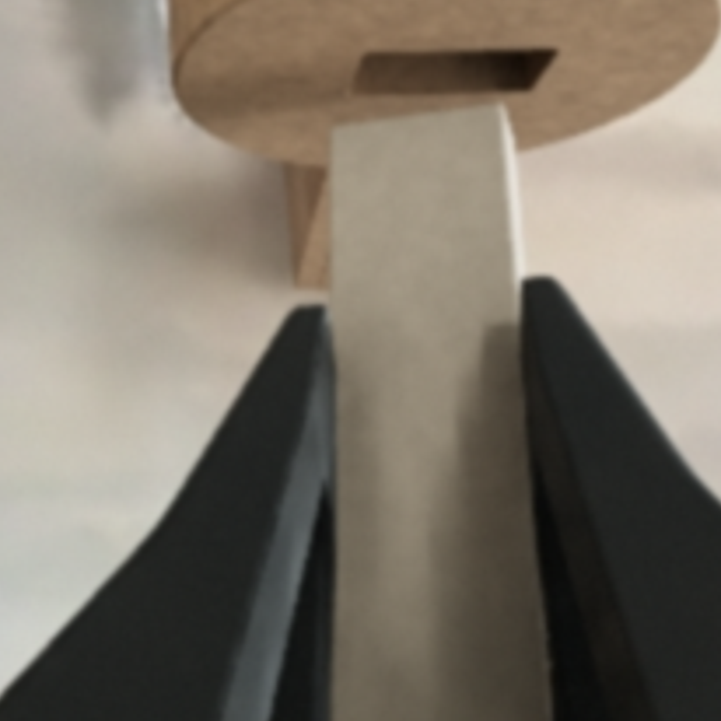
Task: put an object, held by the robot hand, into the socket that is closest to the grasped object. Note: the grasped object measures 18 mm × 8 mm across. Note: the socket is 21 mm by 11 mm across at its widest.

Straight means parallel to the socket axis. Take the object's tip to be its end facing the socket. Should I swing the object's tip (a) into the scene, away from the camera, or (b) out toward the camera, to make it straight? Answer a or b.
b
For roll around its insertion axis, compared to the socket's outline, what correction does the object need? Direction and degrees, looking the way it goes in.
Clockwise 23°
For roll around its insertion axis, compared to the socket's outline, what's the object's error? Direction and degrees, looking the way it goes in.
Counterclockwise 23°
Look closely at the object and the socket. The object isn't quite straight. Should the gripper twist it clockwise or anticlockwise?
clockwise
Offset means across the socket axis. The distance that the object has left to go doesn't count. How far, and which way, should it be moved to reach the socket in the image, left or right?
3.9 mm right
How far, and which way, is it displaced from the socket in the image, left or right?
3.9 mm left
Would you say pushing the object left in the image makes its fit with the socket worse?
Yes
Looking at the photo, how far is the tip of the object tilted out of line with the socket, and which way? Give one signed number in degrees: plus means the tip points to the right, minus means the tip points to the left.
4°
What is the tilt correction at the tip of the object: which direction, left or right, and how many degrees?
Left, 4°
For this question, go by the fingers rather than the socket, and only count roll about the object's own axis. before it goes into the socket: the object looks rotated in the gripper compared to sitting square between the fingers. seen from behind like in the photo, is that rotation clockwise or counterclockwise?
counterclockwise
